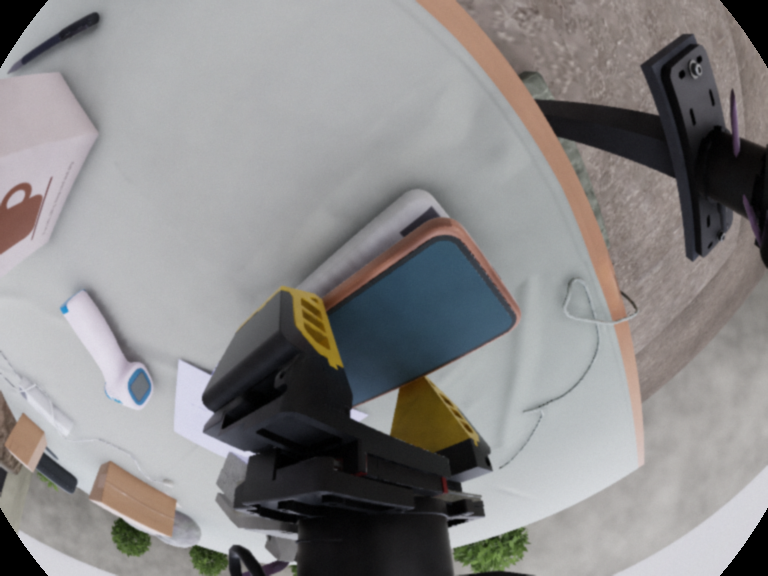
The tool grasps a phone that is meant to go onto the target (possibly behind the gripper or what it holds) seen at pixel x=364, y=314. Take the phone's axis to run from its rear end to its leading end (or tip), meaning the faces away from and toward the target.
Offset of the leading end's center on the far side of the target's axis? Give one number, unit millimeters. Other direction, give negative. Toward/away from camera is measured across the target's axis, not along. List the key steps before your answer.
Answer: Leading end at (366, 341), target at (364, 314)
Gap along the axis ≈ 14.8 mm
Pushed straight on, it lands at (365, 325)
Its miss has a component of 11.0 px farther from the camera
Scale that way ≈ 1.29 px/mm
Offset = 11.0 / 1.29 = 8.5 mm
Answer: +8.5
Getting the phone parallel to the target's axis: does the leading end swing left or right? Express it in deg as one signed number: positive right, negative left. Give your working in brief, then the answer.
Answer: Leading end at (366, 341)
10 mm back along its center line: (365, 355)
If it were straight, that would be at (366, 354)
The difference has a component of 0.6 px left
At about 1.82 px/mm, that's 0.6 / 1.82 = 0.3 mm
Its rear end leans asin(0.3 / 10) = 2° that way, so its leading end points right
Answer: -2
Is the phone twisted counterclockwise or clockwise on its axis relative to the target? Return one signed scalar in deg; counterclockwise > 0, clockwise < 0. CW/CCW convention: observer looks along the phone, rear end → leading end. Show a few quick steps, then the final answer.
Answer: Across its leading end, its midline runs from (284, 388) to (491, 265)
Matched to the target, that would run from (285, 388) to (491, 264)
So it's rolled about 0°
Answer: 0
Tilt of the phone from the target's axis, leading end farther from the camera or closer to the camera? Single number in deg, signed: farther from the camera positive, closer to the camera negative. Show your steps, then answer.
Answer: If it were straight, the phone would be seen about 43° from end-on
It's seen about 50° from end-on
Its rear end leans 50 - 43 = 7° farther from the camera, so its leading end points closer to the camera
Answer: -7
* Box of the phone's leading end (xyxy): [238, 205, 521, 409]
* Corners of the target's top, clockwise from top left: (256, 342), (426, 198), (490, 279), (326, 388)
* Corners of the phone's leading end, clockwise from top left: (238, 361), (446, 205), (521, 310), (325, 409)
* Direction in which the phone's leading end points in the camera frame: [-0.02, -0.63, 0.77]
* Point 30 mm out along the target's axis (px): (365, 350)
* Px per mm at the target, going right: 1.7
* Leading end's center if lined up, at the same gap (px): (365, 330)
